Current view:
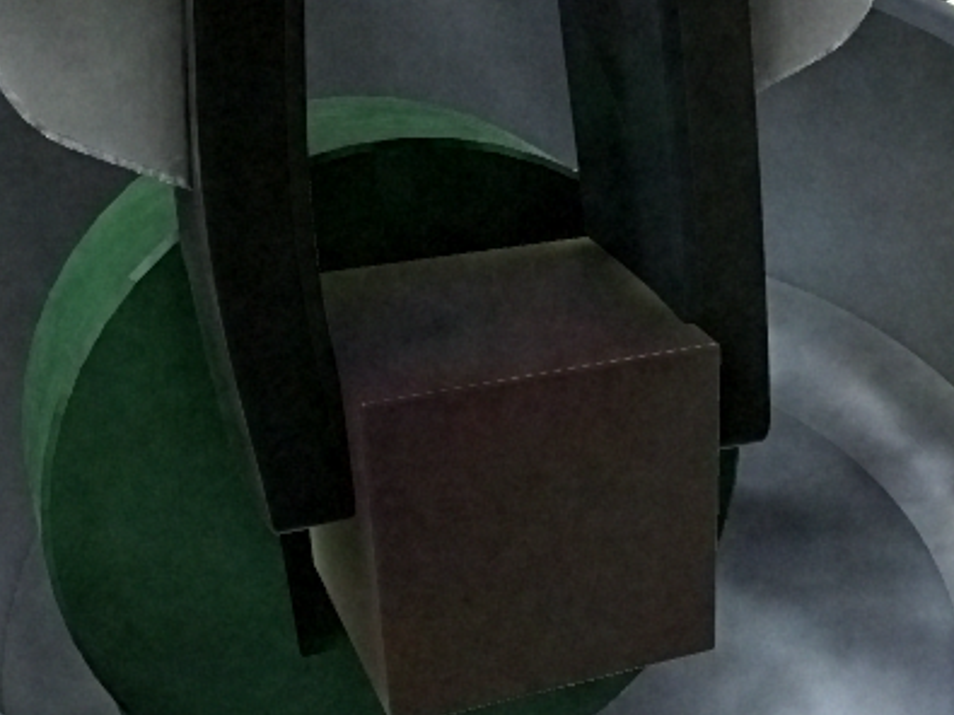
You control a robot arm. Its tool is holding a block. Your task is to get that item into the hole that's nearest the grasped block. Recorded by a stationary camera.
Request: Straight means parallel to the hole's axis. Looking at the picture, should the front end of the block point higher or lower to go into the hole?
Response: lower

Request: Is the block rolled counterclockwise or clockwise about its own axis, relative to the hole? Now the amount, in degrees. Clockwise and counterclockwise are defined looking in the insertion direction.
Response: Clockwise, 1 deg

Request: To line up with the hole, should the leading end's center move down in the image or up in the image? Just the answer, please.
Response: Down

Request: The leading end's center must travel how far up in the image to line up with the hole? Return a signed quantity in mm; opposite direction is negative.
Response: -12

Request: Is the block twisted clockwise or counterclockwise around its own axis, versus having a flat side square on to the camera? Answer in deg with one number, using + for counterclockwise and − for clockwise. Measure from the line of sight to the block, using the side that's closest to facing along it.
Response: -30
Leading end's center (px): (450, 401)
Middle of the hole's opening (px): (424, 497)
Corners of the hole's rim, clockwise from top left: (255, 389), (548, 334), (570, 590), (301, 657)
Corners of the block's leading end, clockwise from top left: (277, 277), (589, 234), (596, 508), (313, 565)
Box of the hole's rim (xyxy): [255, 334, 570, 657]
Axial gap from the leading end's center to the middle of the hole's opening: 8 mm
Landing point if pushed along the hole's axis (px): (422, 371)
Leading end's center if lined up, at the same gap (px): (450, 532)
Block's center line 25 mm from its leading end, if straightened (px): (556, 518)
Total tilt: 3 deg
